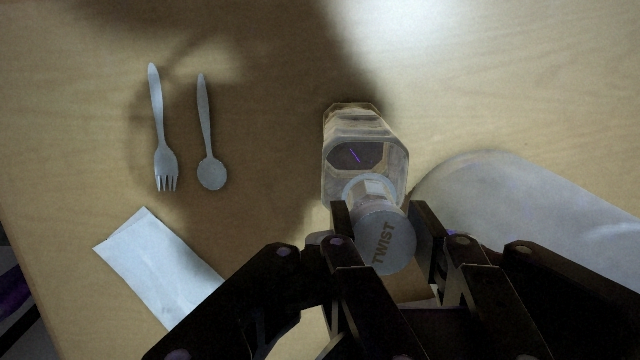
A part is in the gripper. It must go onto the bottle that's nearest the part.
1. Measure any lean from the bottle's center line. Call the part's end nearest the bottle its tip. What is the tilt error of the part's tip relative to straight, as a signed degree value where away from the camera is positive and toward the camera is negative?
+11.5°
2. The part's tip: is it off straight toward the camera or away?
Away, by 11.5°.
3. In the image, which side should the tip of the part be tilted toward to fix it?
Right
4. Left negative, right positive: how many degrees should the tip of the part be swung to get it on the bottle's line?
5.7°
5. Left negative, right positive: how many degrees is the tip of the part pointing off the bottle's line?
-5.7°
